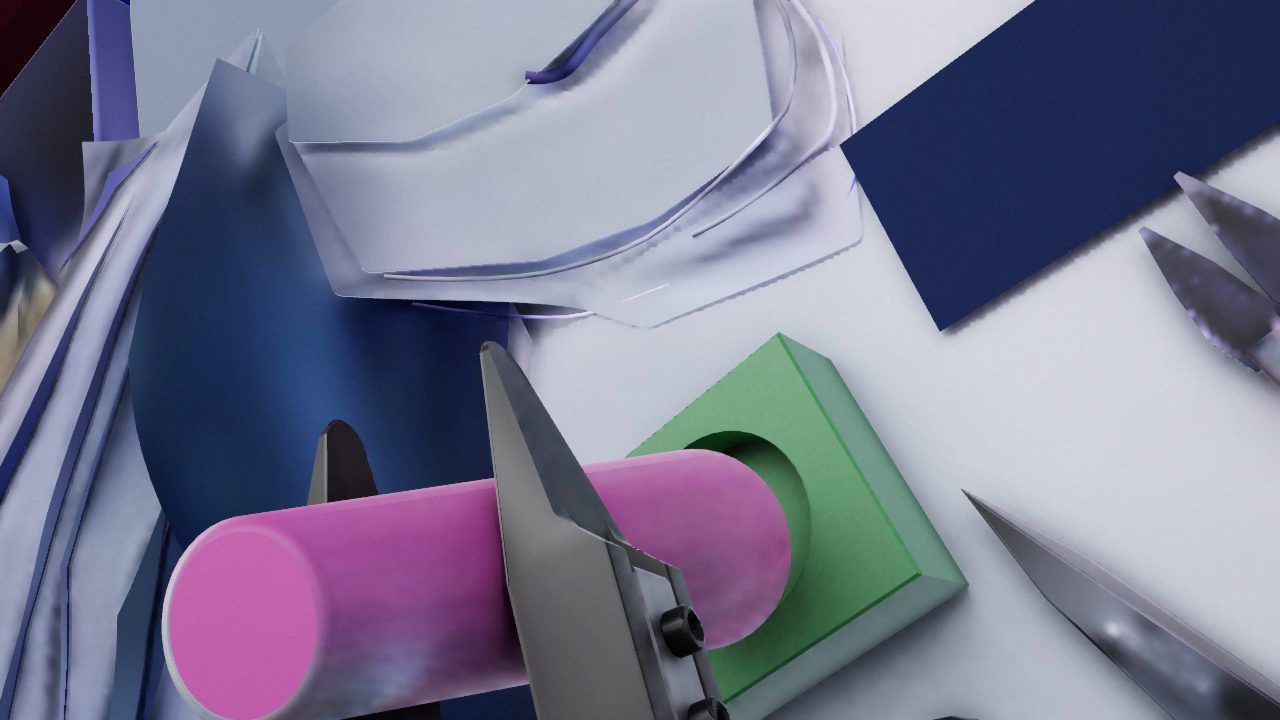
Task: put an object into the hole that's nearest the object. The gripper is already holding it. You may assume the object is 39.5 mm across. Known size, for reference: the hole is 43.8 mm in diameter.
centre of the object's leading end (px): [693, 548]
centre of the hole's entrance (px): [722, 528]
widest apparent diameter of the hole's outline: 201 px
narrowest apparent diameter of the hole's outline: 166 px
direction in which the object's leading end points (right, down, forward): [0.36, 0.11, 0.93]
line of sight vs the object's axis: 18°
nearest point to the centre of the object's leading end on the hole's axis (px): [666, 515]
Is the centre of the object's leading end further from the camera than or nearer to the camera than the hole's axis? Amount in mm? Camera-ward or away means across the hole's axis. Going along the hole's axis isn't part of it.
nearer, 8.1 mm
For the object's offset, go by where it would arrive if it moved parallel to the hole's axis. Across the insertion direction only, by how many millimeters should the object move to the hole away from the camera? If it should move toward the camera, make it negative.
+8.1 mm
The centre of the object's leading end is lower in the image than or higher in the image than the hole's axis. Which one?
lower
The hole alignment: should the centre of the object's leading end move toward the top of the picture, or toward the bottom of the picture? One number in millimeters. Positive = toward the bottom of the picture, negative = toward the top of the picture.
-5.2
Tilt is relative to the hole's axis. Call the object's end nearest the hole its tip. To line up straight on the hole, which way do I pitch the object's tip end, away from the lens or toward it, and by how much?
Toward the lens, 18°
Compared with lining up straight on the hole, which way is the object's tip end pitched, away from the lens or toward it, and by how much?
Away from the lens, 18°
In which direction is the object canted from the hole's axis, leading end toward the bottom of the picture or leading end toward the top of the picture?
up
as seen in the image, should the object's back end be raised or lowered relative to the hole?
it should be raised.
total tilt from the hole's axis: 19°
